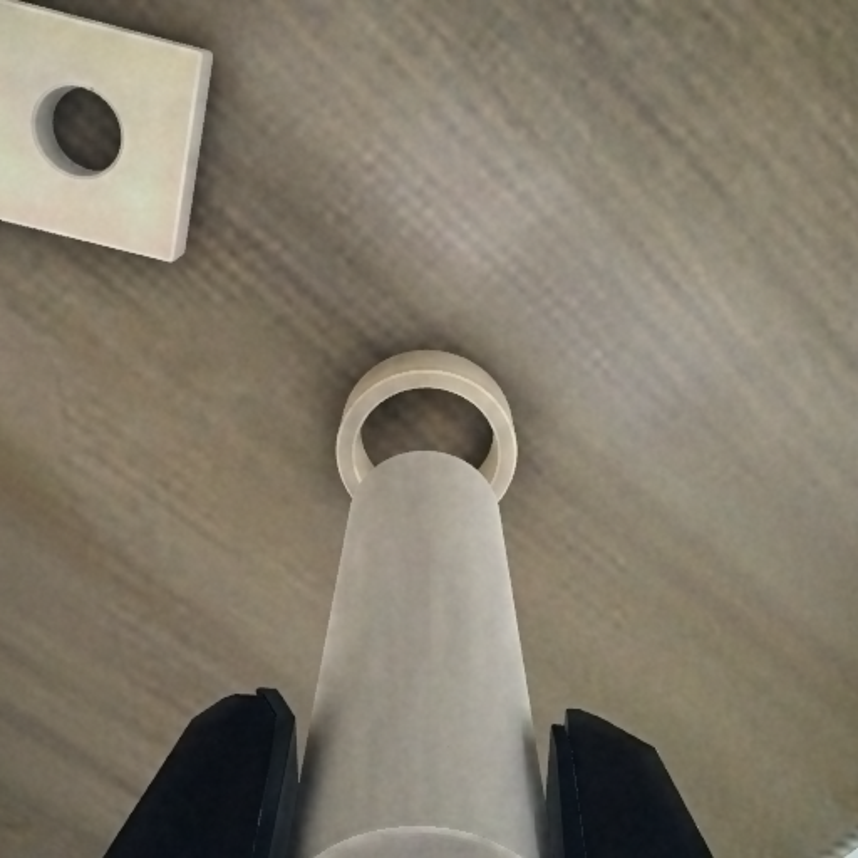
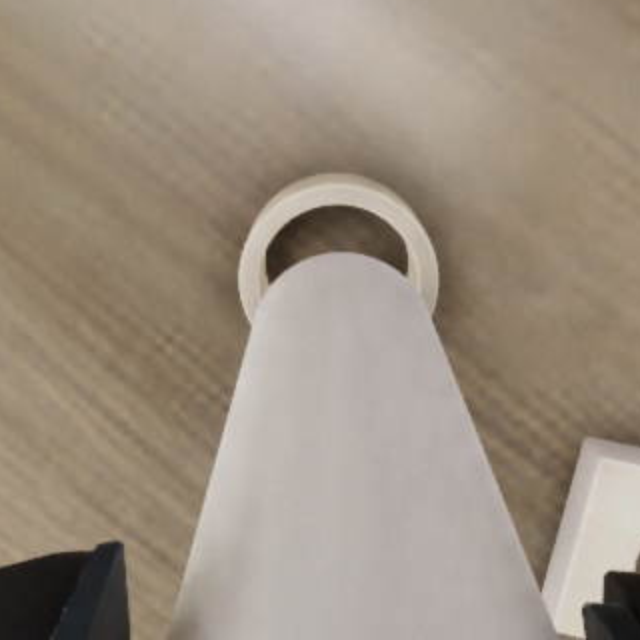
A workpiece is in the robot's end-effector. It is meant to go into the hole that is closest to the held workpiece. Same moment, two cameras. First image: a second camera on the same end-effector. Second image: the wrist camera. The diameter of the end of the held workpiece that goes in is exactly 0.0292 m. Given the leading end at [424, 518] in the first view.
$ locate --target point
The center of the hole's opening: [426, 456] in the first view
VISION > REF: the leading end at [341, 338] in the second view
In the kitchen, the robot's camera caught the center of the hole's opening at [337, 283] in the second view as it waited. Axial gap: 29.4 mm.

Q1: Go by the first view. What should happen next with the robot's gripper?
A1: It's lined up and straight, so slide it straight in.
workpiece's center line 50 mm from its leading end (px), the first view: [420, 684]
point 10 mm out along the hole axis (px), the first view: [425, 475]
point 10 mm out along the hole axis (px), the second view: [339, 299]
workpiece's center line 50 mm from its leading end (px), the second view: [355, 549]
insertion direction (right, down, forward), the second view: [0.07, -0.14, 0.99]
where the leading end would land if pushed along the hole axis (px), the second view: [337, 283]
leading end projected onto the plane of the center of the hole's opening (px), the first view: [426, 456]
